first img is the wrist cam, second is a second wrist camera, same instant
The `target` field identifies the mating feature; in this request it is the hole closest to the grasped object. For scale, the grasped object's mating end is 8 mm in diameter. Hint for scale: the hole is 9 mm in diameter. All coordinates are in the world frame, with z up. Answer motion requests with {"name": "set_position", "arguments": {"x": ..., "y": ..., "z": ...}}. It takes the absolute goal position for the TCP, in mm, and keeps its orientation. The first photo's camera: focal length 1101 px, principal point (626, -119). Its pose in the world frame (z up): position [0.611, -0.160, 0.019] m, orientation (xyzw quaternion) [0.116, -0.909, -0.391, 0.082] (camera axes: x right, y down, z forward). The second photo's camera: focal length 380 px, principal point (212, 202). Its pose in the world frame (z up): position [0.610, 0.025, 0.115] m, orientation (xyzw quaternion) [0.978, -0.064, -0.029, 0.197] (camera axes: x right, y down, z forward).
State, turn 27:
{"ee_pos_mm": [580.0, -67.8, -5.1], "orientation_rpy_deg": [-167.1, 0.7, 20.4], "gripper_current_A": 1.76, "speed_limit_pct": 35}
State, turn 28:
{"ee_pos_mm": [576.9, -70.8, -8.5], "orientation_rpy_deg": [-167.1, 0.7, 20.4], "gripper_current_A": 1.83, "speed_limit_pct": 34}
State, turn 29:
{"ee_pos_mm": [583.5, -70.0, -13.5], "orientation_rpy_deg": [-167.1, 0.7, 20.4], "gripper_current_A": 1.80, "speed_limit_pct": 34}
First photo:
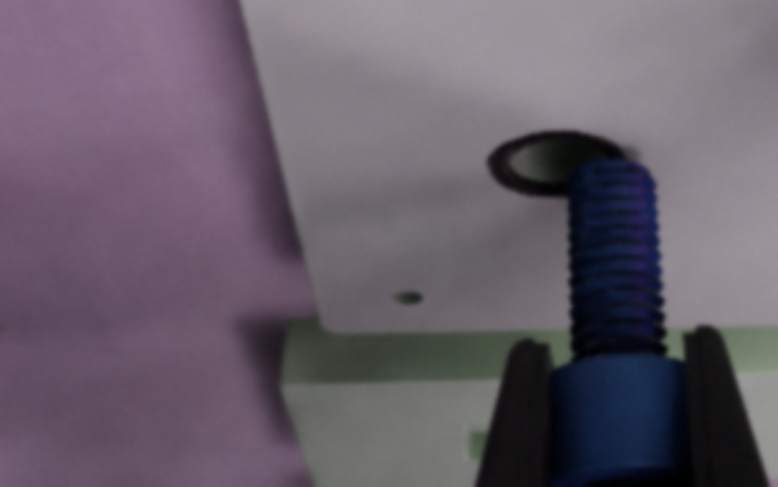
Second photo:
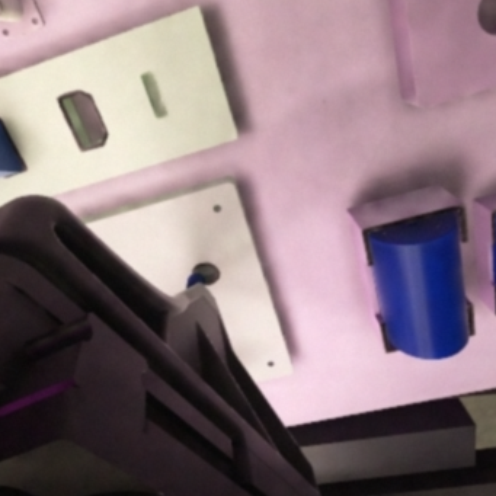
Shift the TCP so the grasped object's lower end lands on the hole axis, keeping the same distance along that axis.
{"name": "set_position", "arguments": {"x": 588.0, "y": -68.3, "z": -13.5}}
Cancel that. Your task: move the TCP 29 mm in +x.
{"name": "set_position", "arguments": {"x": 612.5, "y": -70.0, "z": -13.5}}
